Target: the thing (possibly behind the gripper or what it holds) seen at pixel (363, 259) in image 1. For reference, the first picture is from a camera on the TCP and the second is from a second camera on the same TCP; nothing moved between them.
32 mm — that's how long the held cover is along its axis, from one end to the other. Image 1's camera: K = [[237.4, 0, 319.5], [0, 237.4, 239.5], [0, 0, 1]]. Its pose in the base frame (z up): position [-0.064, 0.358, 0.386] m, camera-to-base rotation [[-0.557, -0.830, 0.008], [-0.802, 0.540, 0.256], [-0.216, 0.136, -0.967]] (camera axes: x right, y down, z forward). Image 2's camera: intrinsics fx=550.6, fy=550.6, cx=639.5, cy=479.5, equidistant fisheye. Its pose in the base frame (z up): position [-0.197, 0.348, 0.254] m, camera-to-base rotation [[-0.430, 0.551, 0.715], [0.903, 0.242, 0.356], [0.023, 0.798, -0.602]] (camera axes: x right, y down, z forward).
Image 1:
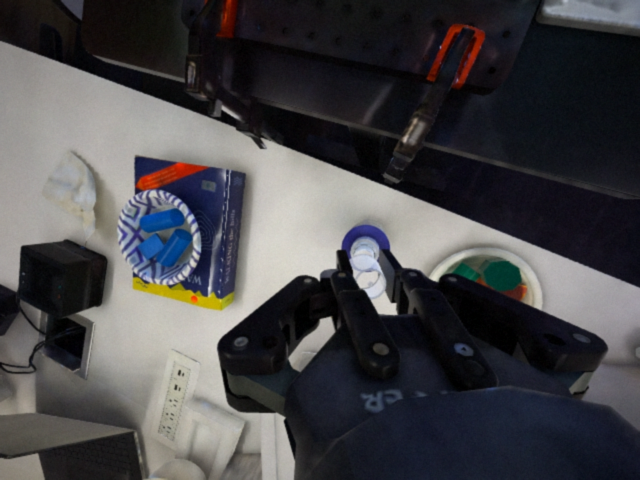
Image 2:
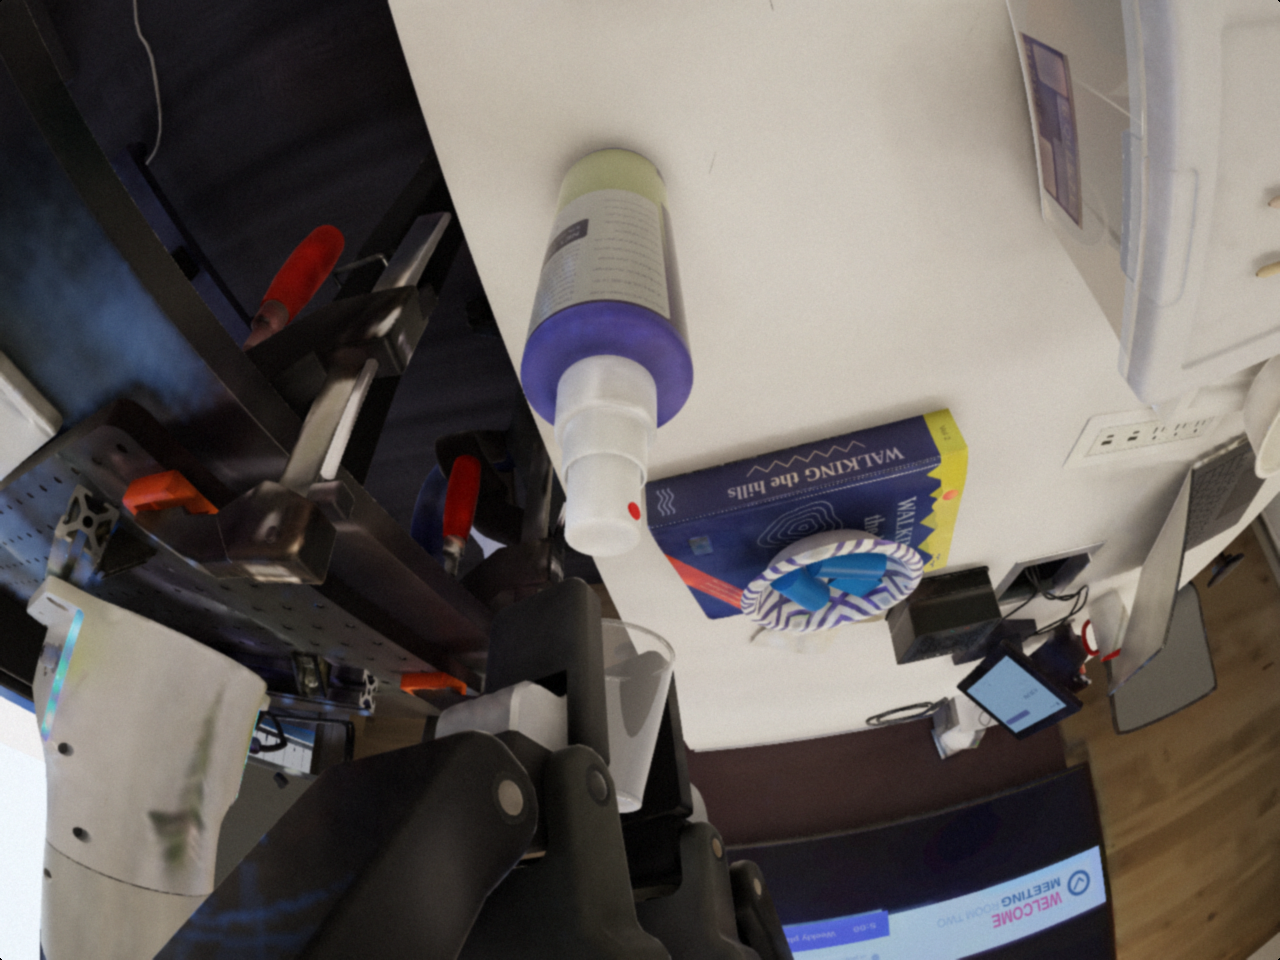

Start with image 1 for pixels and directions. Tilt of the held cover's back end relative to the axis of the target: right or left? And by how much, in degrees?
Right, 11.1 deg
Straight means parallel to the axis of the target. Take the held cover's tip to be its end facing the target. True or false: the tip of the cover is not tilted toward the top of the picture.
True
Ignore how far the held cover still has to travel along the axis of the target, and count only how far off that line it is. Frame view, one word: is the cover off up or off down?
down
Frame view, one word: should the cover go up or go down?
up
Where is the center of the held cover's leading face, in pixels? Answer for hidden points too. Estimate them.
[362, 271]
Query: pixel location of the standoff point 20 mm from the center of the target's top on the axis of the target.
[362, 265]
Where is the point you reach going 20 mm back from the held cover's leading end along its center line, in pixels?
[367, 279]
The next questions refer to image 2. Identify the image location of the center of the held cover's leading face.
[611, 650]
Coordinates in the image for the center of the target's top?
[602, 539]
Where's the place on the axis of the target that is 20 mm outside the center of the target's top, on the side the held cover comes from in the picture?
[601, 620]
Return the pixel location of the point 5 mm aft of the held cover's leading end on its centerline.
[608, 672]
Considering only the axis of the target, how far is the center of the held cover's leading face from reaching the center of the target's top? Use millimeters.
27.4 mm
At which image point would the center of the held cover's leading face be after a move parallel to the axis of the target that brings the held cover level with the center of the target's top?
[611, 535]
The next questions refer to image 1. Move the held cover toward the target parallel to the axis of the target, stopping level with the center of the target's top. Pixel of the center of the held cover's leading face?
[363, 262]
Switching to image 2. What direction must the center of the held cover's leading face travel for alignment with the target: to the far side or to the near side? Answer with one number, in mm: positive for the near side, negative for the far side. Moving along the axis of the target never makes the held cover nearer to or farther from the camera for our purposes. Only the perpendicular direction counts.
-1.8
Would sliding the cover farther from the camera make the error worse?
No
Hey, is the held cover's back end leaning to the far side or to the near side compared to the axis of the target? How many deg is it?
Near side, 8.1 deg
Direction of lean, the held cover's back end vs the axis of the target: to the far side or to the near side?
Near side
